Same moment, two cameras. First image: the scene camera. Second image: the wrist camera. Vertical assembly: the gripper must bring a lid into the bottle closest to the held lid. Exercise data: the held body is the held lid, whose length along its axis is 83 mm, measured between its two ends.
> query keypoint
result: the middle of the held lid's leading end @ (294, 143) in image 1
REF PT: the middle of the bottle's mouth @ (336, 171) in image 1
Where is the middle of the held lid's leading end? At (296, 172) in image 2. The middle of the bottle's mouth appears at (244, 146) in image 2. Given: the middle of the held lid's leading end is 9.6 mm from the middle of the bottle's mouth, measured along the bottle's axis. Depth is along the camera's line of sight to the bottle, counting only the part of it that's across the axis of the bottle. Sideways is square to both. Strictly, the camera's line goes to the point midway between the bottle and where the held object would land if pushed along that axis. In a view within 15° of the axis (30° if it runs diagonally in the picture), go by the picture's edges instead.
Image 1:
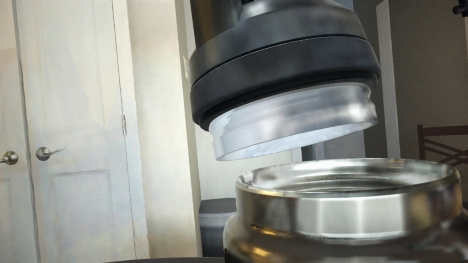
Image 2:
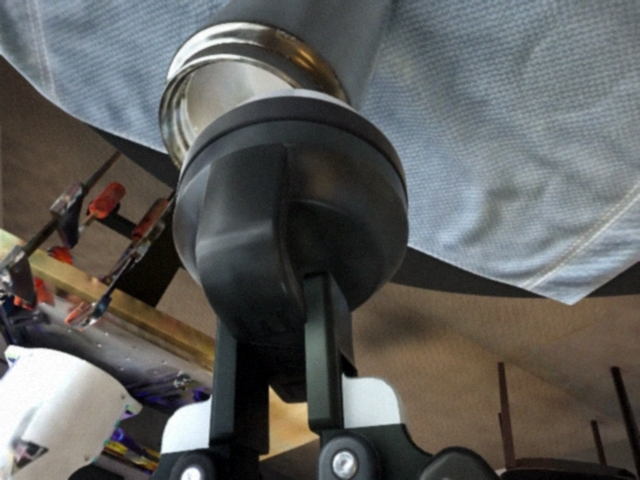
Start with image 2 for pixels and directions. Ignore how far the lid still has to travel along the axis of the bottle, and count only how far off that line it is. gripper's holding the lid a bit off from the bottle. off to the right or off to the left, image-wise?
to the right
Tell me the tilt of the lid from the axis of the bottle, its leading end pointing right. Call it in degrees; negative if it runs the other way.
-10.4
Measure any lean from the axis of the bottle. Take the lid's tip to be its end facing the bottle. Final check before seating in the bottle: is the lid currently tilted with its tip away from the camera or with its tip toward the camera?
It is tilted with its tip 7.0° away from the camera.
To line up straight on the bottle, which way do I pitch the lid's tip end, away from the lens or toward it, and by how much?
Toward the lens, 7.0°
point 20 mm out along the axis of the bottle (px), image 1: (332, 115)
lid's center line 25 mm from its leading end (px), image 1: (280, 87)
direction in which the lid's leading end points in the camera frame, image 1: [0.21, 0.97, -0.15]
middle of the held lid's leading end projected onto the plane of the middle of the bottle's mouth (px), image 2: (301, 158)
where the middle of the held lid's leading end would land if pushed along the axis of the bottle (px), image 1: (296, 166)
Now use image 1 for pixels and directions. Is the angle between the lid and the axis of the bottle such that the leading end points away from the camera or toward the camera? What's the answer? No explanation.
toward
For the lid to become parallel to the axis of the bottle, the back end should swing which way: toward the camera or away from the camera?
toward
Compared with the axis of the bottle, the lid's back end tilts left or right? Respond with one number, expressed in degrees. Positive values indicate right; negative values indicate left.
-9.5
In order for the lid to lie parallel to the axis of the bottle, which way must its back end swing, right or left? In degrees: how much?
right, 9.5°
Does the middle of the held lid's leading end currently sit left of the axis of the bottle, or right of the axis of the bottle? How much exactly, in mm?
left, 15 mm
